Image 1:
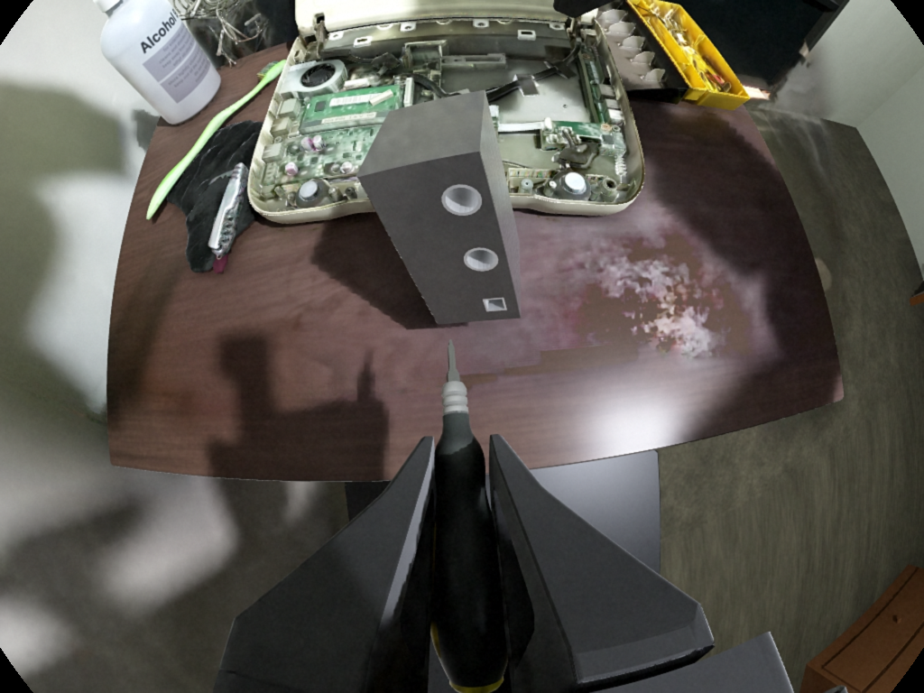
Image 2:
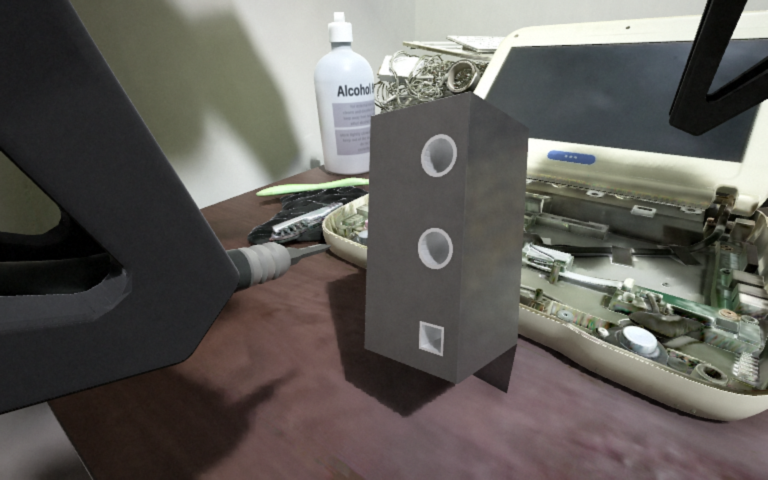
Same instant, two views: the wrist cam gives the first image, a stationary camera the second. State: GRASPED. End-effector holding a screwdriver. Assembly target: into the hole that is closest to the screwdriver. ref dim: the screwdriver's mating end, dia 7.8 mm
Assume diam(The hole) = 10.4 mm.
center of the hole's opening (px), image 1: (480, 259)
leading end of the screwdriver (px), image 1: (450, 339)
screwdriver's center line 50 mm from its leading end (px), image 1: (461, 500)
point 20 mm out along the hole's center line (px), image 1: (478, 302)
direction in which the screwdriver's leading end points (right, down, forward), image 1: [-0.07, -0.91, 0.41]
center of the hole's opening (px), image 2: (434, 248)
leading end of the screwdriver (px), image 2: (330, 245)
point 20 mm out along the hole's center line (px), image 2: (393, 251)
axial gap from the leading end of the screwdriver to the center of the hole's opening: 35.0 mm
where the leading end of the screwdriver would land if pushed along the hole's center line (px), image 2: (414, 241)
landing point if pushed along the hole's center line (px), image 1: (459, 259)
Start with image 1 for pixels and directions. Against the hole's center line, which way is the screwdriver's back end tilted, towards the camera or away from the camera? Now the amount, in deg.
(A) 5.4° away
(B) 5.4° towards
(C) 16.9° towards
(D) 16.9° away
A
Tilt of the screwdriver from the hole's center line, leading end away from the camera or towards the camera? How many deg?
towards, 5.4°
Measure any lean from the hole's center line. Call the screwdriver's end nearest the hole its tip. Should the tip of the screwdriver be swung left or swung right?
It should be swung right.
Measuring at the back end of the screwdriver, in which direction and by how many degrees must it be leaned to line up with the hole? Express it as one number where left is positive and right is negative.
+8.8°
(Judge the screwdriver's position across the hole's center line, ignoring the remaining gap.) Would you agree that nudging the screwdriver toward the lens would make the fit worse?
No
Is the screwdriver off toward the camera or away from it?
away
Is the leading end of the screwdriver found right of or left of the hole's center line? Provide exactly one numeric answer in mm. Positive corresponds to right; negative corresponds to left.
-8.0
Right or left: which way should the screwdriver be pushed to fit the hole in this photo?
It should be pushed to the right.
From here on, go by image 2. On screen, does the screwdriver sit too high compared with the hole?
Yes
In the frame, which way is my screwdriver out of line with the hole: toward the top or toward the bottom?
top
